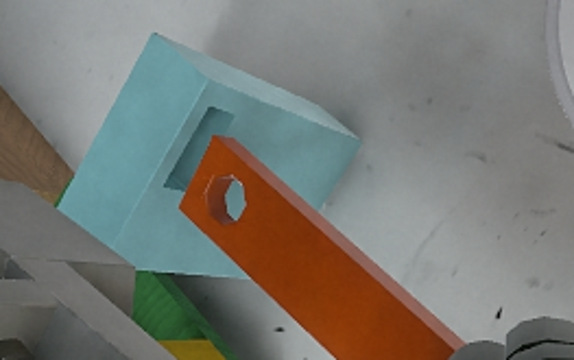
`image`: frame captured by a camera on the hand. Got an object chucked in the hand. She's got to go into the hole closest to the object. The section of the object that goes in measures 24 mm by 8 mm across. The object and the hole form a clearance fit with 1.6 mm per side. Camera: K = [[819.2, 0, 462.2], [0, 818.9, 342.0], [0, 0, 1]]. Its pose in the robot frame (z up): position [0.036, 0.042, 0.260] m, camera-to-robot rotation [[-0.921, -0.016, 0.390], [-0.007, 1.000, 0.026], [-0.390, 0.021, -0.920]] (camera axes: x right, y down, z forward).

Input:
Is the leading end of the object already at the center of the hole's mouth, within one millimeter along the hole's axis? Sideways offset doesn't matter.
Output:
No
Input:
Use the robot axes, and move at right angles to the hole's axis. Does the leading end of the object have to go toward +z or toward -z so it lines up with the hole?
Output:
-z
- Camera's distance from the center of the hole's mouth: 25.3 cm
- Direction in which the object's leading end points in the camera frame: [-0.71, -0.63, 0.30]
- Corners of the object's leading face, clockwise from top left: (213, 133), (234, 137), (198, 209), (176, 208)
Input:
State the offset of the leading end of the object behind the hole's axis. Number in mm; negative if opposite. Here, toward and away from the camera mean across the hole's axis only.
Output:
-6
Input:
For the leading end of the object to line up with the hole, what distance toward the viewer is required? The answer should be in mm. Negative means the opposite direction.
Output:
-6
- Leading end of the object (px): (205, 172)
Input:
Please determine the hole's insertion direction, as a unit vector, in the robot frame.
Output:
[0.79, -0.62, 0.00]
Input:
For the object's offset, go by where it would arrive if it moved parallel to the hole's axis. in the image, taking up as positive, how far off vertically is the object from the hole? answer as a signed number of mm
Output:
-3 mm
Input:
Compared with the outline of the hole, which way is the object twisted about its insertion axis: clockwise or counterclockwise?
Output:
It's twisted counterclockwise.
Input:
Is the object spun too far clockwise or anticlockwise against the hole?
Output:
anticlockwise
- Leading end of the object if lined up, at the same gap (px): (223, 172)
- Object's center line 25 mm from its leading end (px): (263, 226)
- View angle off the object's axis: 52°
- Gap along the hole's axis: 11 mm
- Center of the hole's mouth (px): (199, 150)
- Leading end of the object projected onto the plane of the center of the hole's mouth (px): (181, 150)
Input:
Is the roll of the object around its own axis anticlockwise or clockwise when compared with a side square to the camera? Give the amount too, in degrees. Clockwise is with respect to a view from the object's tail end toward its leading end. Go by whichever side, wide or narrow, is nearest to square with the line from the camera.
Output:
26° anticlockwise
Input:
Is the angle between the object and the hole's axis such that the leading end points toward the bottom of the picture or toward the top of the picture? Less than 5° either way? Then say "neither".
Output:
neither
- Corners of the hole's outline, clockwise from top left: (209, 105), (235, 115), (189, 192), (162, 187)
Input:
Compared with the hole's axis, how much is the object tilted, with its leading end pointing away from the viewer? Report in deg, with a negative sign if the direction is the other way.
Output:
+1
